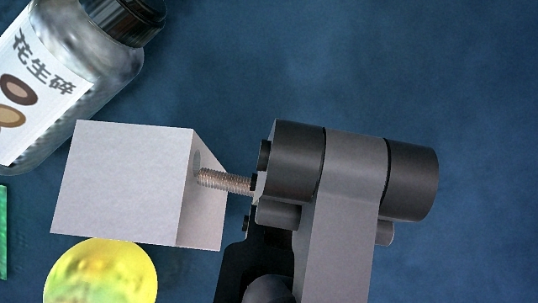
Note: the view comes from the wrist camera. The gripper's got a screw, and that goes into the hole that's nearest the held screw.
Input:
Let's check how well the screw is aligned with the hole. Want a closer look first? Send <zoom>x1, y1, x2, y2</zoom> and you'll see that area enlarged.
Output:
<zoom>150, 120, 270, 240</zoom>
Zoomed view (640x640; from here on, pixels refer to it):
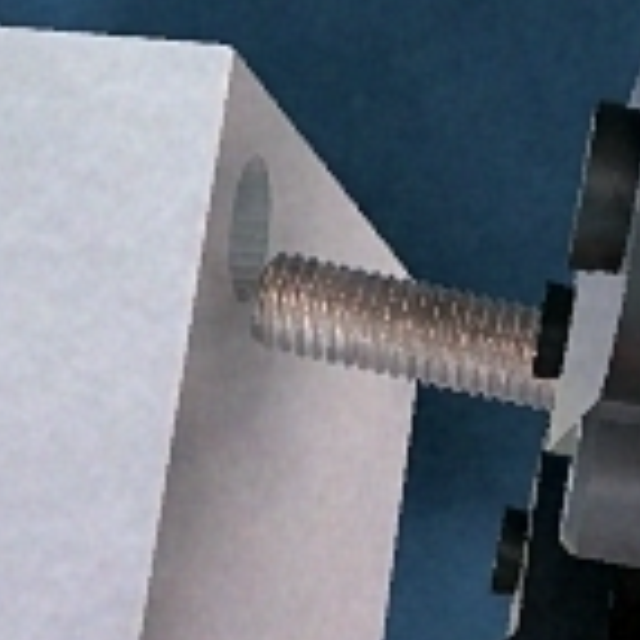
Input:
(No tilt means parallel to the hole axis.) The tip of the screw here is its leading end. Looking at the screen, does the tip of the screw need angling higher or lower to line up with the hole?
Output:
Lower
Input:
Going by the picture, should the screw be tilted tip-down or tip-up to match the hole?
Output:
tip-down
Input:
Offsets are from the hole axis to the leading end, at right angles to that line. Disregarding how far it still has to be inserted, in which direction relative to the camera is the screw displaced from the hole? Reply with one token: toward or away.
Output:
toward
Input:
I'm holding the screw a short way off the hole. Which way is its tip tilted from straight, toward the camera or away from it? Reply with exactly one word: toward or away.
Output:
toward
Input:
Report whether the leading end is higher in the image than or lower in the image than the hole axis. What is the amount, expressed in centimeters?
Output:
0.5 cm lower
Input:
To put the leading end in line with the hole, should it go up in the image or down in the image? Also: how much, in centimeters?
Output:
0.5 cm up
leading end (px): (262, 297)
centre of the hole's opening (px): (250, 228)
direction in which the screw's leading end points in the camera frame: [-0.98, -0.21, 0.02]
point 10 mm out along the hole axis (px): (372, 239)
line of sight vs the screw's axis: 80°
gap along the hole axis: 0.3 cm
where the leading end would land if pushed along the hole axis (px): (225, 293)
